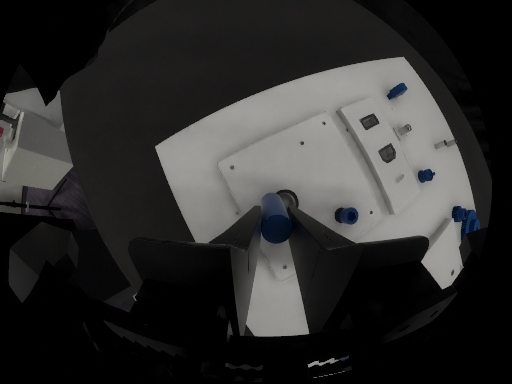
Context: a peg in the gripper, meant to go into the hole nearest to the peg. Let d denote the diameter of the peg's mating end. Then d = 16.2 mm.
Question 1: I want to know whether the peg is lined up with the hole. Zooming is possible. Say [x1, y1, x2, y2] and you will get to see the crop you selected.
[220, 150, 320, 250]
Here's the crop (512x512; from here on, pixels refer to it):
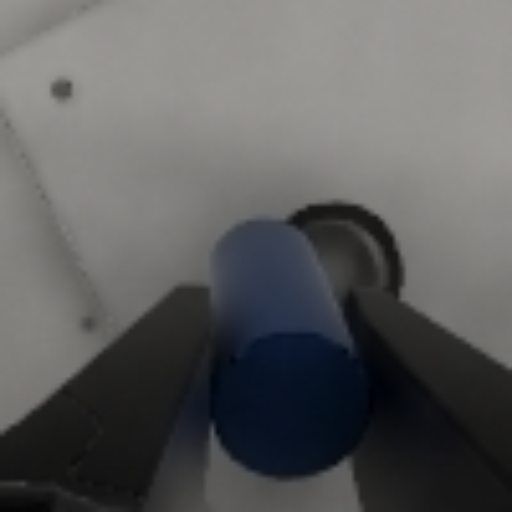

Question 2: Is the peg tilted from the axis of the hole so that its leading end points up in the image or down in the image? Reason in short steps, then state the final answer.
Leading end at [263, 270]
30 mm back along its center line: [277, 338]
If it were straight, that would be at [285, 259]
The difference has a component of 78.9 px down in the image
At about 8.55 px/mm, that's 78.9 / 8.55 = 9.2 mm
Its rear end leans asin(9.2 / 30) = 18° that way, so its leading end points up in the image
=> up
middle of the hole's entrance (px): [333, 274]
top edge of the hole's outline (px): [332, 217]
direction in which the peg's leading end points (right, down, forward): [0.02, -0.21, 0.98]

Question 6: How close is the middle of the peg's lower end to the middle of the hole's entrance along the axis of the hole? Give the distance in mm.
Unclear from nearly end-on: roughly 1 to 17 mm. A side view would settle it.
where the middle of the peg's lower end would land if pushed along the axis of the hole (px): [261, 271]
